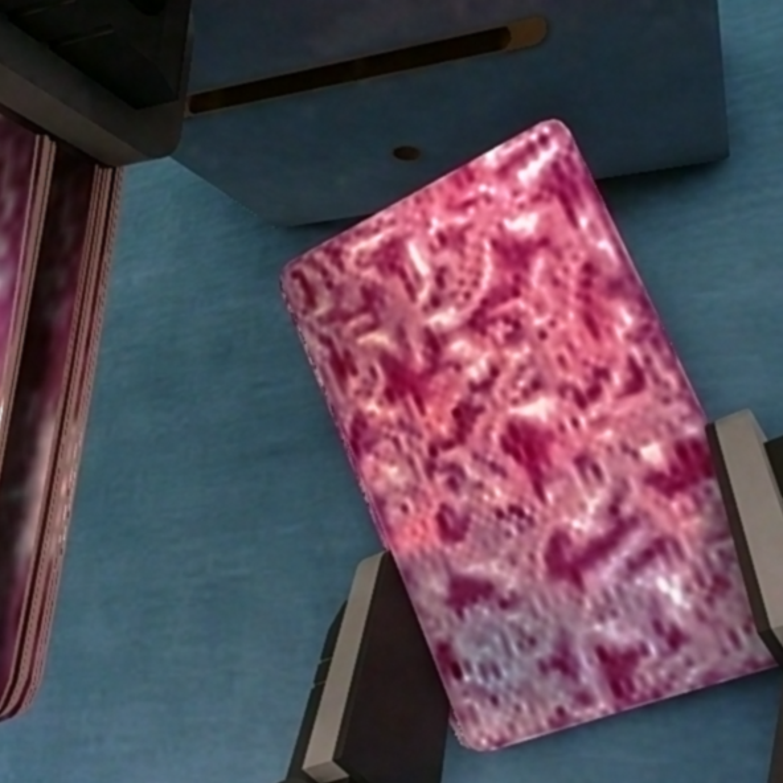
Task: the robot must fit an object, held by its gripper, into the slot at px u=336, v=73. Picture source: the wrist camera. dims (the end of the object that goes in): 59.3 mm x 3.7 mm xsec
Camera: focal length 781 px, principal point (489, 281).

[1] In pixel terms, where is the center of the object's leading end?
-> (407, 198)
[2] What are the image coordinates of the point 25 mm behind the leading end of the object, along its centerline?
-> (466, 335)
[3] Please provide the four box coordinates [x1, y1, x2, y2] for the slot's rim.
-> [185, 27, 507, 114]
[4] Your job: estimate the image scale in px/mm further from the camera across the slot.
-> 3.5
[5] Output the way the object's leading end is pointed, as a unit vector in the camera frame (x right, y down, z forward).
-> [-0.40, -0.91, 0.13]
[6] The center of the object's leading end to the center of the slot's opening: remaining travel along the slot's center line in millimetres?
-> 19.7 mm
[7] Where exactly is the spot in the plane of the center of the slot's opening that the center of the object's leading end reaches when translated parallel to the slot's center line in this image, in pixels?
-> (409, 97)
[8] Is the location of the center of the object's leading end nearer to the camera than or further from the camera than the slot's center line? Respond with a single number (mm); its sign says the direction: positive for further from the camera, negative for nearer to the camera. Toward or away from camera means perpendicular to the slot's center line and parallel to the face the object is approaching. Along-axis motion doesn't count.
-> +5.2
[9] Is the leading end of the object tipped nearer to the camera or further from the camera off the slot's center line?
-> nearer
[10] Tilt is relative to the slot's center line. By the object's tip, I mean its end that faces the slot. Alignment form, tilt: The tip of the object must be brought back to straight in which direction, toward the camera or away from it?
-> The tip must be brought back 7° away from the camera.
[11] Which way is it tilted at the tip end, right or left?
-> left
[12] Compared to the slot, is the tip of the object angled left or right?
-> Left.
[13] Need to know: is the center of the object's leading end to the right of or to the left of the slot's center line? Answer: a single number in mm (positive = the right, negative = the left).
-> +12.5
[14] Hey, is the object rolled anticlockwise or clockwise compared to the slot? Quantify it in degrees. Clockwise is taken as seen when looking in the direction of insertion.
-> anticlockwise, 5°
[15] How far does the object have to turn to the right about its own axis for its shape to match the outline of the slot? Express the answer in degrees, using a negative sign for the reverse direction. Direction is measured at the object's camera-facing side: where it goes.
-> +5
